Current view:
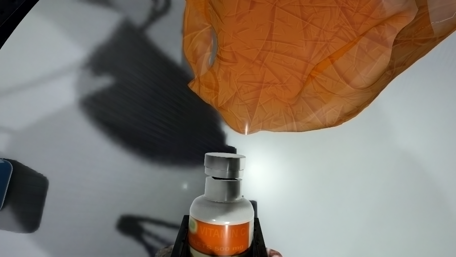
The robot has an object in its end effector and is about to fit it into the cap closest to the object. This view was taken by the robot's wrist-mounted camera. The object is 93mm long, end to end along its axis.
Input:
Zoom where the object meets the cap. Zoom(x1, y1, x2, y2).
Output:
zoom(170, 117, 310, 257)
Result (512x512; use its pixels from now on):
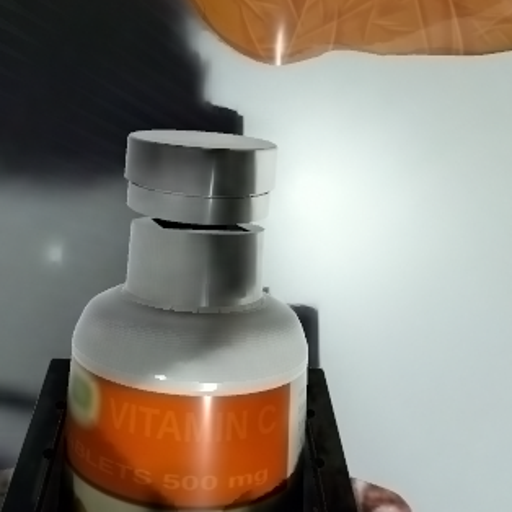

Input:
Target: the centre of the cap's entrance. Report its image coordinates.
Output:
(198, 205)

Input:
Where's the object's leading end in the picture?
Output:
(198, 224)

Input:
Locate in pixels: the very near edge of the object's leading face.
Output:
(197, 232)

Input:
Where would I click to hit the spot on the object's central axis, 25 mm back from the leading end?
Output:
(191, 333)

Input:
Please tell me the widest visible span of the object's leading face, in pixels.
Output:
133

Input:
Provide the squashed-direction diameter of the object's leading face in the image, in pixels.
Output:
15

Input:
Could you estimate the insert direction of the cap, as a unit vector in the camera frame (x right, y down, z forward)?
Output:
[0.08, -1.00, 0.06]

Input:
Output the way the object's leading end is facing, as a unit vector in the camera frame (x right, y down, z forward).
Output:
[0.06, -0.98, 0.20]

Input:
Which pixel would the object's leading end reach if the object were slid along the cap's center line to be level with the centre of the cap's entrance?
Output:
(199, 213)

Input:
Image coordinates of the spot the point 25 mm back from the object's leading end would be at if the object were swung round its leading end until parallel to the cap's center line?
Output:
(190, 328)

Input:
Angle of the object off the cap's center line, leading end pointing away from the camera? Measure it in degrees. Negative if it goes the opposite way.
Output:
8

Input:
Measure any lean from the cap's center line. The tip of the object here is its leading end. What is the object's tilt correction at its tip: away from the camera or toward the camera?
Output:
The tip needs 8° toward the camera.

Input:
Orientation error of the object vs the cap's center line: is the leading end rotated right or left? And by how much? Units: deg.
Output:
1 degree left

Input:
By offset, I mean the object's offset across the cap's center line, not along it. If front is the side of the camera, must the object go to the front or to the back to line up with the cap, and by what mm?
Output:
To the back, 8 mm.
